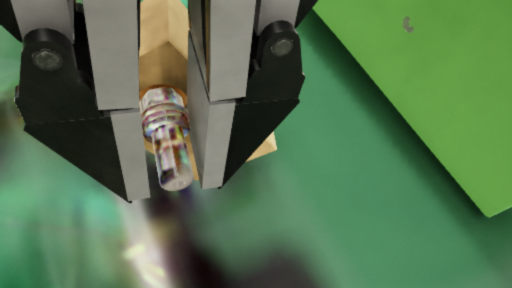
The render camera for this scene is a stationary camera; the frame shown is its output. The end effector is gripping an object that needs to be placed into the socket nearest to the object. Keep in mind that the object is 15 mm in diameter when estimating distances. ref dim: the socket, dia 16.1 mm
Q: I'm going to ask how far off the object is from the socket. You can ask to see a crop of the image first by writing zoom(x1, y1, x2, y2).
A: zoom(70, 10, 260, 200)
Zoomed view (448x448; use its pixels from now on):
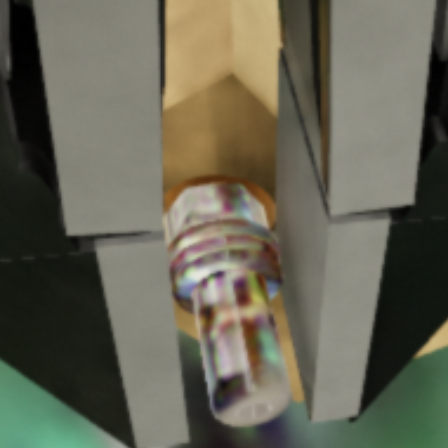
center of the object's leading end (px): [212, 208]
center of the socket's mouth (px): [218, 213]
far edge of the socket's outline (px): [218, 248]
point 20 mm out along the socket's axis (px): [219, 330]
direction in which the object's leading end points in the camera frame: [-0.28, -0.84, 0.47]
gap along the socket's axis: 3.5 mm
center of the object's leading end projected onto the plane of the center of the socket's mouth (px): [212, 189]
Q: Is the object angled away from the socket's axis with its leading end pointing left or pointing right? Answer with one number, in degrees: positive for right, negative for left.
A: -9
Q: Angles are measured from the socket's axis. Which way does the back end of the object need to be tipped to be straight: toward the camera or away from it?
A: The back end needs to be tipped toward the camera.
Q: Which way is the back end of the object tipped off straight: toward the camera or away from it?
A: The back end is tipped away from the camera.
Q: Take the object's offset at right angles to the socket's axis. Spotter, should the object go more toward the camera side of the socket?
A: No
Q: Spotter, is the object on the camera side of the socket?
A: Yes
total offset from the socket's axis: 5.2 mm
